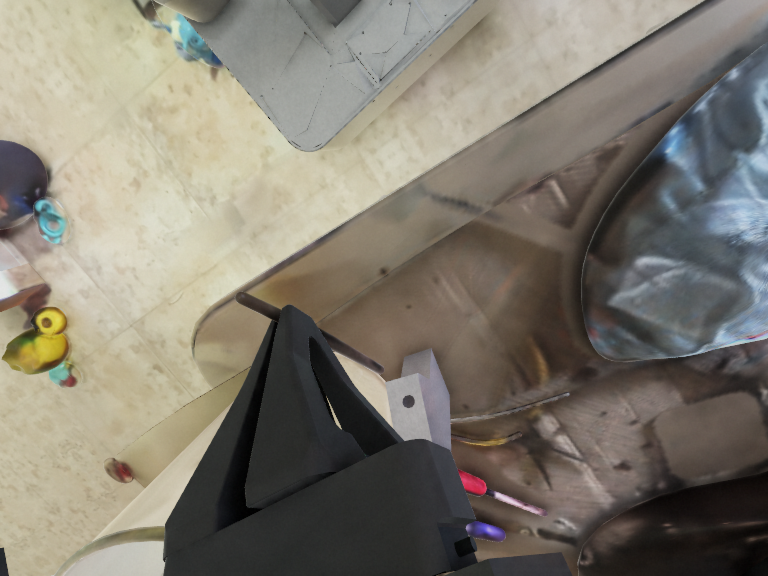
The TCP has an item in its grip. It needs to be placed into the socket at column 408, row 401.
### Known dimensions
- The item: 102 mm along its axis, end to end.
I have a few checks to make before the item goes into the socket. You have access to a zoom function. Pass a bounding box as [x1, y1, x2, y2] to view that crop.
[330, 320, 440, 430]
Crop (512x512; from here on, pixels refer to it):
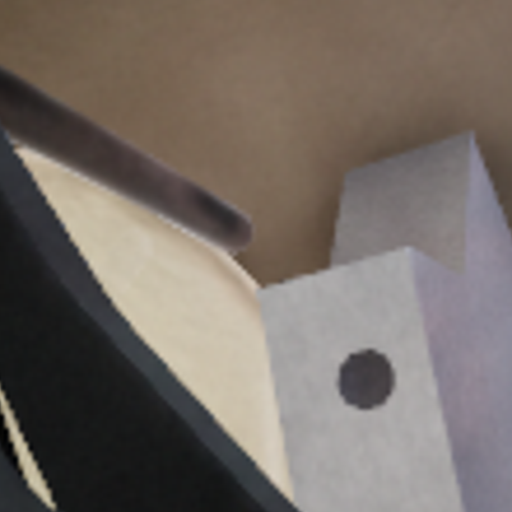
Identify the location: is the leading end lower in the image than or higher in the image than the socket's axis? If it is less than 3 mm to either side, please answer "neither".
higher
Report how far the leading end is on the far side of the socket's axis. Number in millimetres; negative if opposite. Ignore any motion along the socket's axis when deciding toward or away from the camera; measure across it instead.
13.7
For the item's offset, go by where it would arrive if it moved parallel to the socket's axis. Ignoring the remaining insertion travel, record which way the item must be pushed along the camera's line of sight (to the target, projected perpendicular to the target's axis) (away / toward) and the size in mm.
Toward, 13.7 mm
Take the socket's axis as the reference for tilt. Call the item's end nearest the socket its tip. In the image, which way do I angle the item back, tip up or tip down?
Tip up
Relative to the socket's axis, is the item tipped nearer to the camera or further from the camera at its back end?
further
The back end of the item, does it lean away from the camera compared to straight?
Yes
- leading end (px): (242,236)
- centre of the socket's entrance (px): (365,379)
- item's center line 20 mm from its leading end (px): (152,189)
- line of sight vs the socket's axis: 22 degrees
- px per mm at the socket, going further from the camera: 8.1
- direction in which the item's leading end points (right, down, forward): [0.47, 0.41, 0.78]
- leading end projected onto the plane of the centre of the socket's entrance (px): (296,262)
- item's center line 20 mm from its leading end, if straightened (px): (164,200)
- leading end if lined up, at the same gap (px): (314,360)
